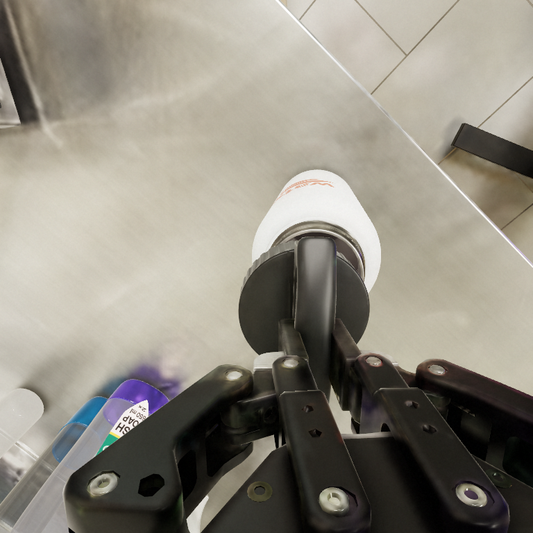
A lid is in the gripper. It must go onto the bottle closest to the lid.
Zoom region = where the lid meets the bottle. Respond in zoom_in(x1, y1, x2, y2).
zoom_in(190, 190, 460, 460)
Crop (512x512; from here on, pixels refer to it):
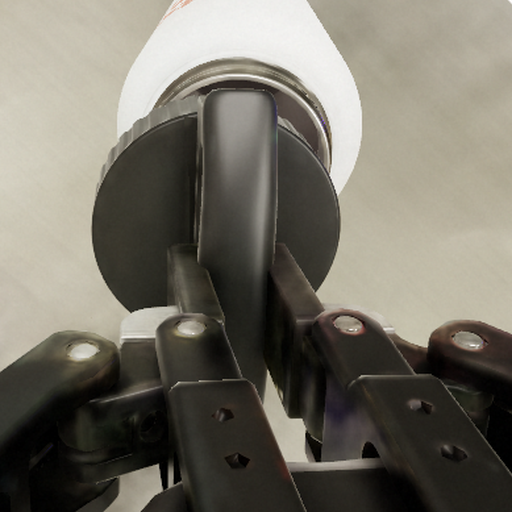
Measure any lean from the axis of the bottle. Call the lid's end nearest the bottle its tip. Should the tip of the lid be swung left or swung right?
It should be swung right.
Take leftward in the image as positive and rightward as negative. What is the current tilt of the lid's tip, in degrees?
7°
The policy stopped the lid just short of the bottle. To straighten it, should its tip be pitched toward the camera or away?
Its tip should be pitched toward the camera.
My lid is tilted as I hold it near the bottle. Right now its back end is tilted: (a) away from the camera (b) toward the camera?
b
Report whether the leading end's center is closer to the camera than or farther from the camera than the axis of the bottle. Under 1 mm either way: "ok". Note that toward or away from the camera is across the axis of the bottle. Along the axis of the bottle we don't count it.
farther
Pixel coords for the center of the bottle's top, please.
x=236, y=163
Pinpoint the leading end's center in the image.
x=209, y=206
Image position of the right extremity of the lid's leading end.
x=324, y=209
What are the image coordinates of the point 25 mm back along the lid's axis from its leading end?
x=218, y=239
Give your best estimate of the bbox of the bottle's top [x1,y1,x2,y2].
[144, 73, 329, 246]
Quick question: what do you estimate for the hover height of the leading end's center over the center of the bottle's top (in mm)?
22
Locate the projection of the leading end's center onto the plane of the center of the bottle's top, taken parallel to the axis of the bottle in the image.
x=212, y=179
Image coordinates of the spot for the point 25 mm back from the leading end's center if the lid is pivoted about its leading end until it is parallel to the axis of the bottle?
x=205, y=243
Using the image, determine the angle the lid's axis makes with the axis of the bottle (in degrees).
8
